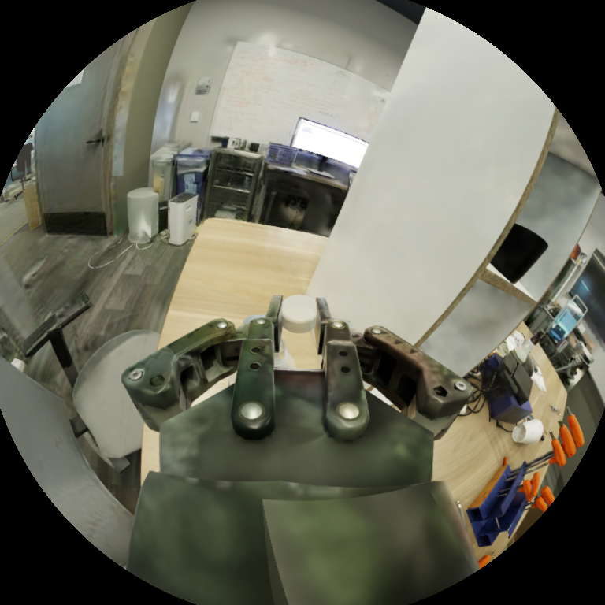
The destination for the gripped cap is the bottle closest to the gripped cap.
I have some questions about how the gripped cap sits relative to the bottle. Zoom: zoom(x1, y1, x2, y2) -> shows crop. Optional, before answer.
zoom(230, 290, 330, 390)
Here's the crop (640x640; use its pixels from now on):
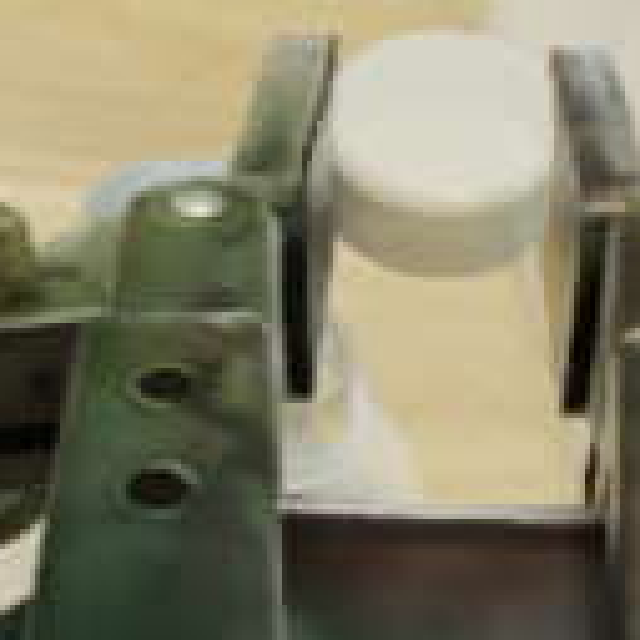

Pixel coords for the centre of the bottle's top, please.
(282,340)

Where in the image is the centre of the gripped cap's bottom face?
(440,184)

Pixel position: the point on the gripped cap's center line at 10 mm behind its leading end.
(443,118)

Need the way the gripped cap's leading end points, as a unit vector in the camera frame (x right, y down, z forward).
[-0.05, 0.71, 0.70]

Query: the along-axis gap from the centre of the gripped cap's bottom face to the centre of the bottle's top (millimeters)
36 mm

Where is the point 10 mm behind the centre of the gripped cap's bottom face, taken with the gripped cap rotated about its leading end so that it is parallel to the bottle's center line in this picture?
(469,118)

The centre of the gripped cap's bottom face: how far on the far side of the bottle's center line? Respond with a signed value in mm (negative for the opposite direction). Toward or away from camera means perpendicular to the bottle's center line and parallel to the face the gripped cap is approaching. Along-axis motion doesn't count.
-1

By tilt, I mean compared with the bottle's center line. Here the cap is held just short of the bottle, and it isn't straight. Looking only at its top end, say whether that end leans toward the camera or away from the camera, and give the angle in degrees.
Toward the camera, 6°

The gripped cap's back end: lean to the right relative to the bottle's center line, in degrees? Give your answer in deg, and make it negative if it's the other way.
-14

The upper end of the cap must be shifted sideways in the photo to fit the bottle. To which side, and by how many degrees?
Right, 14°
